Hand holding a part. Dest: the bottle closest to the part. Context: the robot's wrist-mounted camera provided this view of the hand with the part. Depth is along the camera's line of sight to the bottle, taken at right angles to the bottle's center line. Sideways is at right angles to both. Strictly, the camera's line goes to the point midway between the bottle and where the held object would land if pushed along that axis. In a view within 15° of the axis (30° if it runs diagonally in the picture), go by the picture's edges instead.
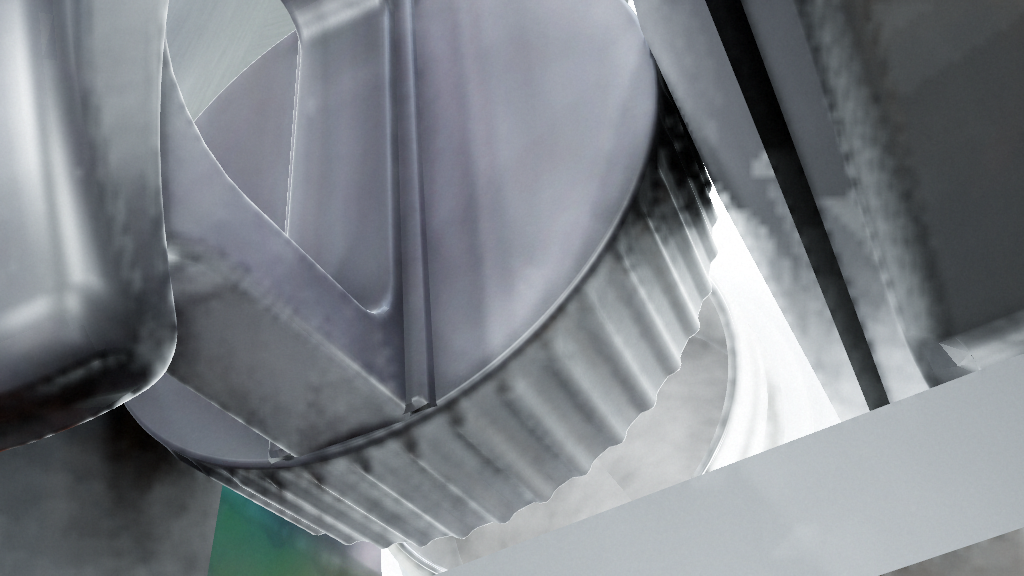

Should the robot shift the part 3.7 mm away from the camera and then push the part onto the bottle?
No. That move goes the wrong way. Shift the part 3.7 mm toward the camera. Then push it straight on.
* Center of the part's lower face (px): [451, 284]
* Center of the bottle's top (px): [535, 388]
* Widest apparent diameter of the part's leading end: 554 px
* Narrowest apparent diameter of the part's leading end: 390 px
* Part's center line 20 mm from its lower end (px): [365, 185]
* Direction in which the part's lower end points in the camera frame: [0.43, 0.54, 0.72]
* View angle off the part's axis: 46°
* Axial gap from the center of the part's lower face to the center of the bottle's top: 21.6 mm
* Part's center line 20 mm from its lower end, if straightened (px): [365, 181]
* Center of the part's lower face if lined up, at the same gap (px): [462, 301]
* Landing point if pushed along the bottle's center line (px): [523, 371]
